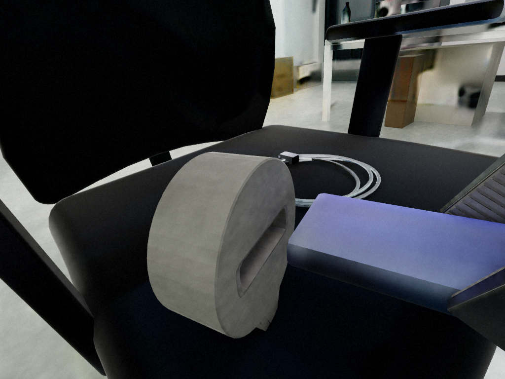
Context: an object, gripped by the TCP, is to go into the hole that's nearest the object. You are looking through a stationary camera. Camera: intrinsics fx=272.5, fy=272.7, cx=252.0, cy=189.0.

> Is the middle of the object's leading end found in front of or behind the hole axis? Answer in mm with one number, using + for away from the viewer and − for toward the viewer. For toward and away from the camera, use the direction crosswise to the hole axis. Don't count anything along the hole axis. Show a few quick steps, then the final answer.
Leading end at (303, 223), hole at (266, 245)
Gap along the axis ≈ 17.2 mm
Pushed straight in, it lands at (275, 218)
Its miss has a component of 3.2 px away from the viewer
Scale that way ≈ 0.62 px/mm
Offset = 3.2 / 0.62 = 5.2 mm
So: +5.2
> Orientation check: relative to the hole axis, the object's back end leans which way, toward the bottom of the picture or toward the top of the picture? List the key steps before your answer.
Leading end at (303, 223)
50 mm back along its center line: (401, 246)
If it were straight, that would be at (402, 243)
The difference has a component of 2.7 px toward the bottom of the picture
At about 2.05 px/mm, that's 2.7 / 2.05 = 1.3 mm
Its back end leans asin(1.3 / 50) = 1° that way, so its leading end points toward the top of the picture
So: down
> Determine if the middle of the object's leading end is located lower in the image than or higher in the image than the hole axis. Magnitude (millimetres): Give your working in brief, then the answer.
Leading end at (303, 223), hole at (266, 245)
Gap along the axis ≈ 17.2 mm
Pushed straight in, it lands at (275, 218)
Its miss has a component of 28.3 px toward the top of the picture
Scale that way ≈ 1.72 px/mm
Offset = 28.3 / 1.72 = 16.5 mm
So: higher, 16.5 mm
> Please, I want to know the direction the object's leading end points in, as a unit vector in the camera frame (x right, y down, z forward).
[-0.87, -0.16, 0.46]
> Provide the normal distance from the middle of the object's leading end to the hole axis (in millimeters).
17.3 mm
